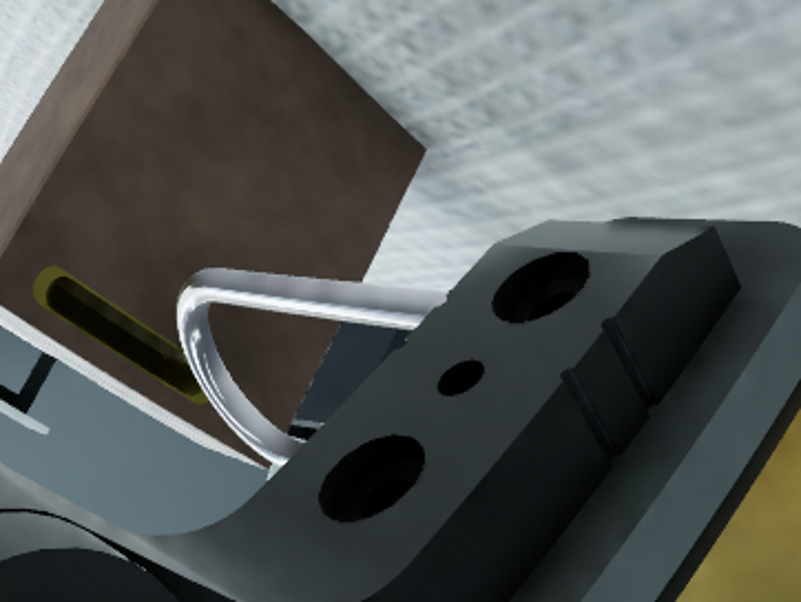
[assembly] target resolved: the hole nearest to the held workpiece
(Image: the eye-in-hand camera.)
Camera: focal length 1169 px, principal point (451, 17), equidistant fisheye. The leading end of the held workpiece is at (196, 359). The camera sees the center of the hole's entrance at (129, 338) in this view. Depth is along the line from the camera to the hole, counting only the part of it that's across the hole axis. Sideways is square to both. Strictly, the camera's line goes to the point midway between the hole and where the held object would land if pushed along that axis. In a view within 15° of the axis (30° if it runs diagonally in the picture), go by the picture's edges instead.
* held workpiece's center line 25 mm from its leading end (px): (307, 385)
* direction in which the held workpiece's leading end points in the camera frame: [-0.69, 0.11, 0.71]
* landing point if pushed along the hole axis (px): (128, 340)
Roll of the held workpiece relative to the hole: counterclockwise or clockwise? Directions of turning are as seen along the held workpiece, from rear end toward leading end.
clockwise
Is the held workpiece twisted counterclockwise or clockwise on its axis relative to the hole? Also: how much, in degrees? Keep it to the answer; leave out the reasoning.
clockwise, 31°
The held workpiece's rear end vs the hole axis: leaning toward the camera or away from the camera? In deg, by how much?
away, 1°
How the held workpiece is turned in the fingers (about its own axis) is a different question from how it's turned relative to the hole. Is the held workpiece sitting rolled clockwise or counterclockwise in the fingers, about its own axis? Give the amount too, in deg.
clockwise, 11°
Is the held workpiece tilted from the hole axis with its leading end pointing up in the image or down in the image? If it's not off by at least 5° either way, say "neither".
neither
